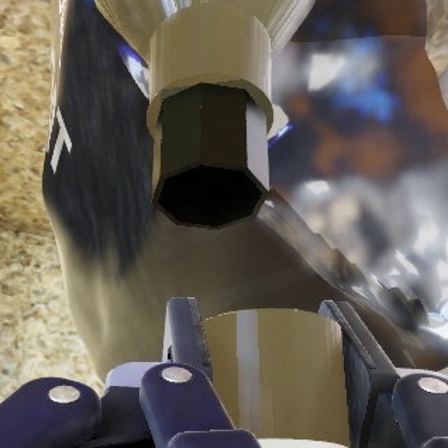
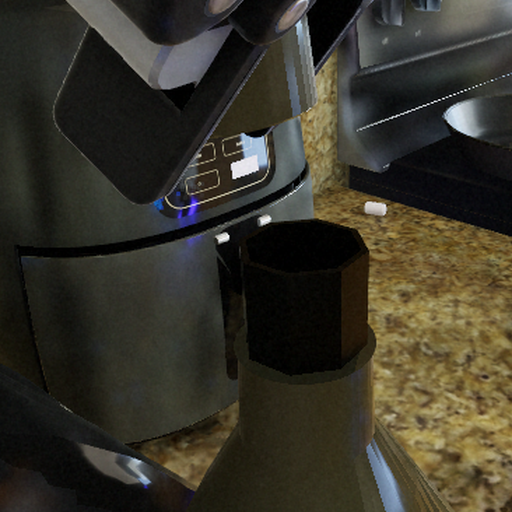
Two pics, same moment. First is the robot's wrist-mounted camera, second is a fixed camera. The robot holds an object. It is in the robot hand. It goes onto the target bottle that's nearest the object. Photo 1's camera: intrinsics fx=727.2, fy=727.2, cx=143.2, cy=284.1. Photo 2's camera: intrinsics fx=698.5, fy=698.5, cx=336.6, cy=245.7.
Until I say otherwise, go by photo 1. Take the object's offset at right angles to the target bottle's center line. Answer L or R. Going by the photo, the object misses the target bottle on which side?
R
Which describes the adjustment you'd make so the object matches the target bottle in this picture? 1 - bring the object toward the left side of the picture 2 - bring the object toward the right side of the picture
1
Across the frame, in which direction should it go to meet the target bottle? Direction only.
left
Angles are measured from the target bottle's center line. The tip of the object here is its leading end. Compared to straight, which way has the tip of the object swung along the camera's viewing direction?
Toward the camera
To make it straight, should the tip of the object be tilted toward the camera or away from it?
The tip should be tilted 7° away from the camera.
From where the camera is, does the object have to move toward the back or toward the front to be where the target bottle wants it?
front
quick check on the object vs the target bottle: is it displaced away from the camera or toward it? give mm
away from the camera, 9.2 mm
